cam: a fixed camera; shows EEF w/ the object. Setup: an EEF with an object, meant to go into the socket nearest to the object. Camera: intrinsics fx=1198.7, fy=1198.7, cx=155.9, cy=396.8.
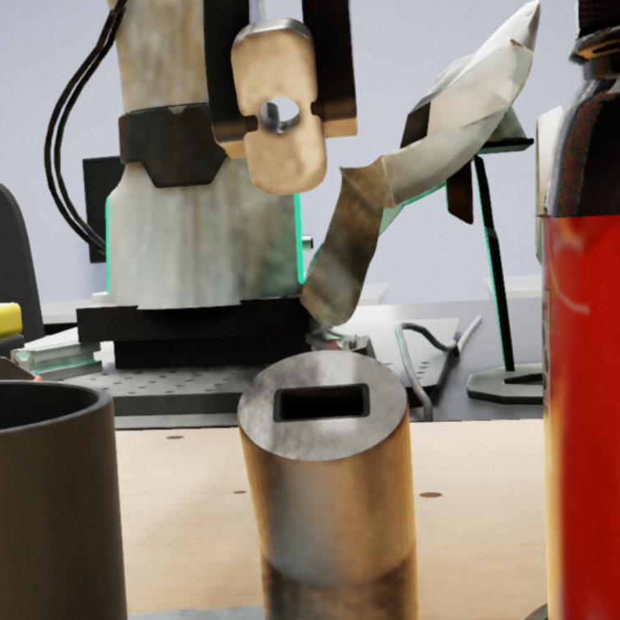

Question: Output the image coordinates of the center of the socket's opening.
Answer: (321, 402)

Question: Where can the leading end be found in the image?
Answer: (291, 188)

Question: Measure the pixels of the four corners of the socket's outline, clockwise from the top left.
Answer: (280, 391), (362, 385), (363, 414), (279, 420)

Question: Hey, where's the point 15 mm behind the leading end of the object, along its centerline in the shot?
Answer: (278, 94)

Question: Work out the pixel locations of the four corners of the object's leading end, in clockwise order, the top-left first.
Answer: (260, 185), (324, 177), (323, 191), (258, 199)

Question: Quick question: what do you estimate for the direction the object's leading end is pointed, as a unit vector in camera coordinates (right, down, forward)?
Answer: [0.19, 0.82, 0.54]

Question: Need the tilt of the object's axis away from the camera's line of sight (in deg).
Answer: 66

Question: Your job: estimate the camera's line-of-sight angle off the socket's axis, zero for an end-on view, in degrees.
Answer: 49

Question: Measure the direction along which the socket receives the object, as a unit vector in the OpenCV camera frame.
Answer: [0.18, 0.75, 0.63]

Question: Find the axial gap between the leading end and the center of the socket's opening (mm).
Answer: 39.9

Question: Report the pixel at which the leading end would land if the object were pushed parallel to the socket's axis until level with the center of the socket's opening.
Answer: (315, 386)

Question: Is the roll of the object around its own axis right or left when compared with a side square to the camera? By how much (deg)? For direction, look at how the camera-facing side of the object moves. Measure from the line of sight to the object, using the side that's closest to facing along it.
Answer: 6° left

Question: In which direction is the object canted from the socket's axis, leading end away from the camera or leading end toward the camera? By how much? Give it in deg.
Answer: 6° toward

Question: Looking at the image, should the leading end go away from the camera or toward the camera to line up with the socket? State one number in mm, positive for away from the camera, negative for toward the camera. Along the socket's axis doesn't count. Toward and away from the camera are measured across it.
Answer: -4.4

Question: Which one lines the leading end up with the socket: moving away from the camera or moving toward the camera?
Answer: toward

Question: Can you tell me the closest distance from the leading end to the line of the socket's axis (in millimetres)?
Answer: 4.5
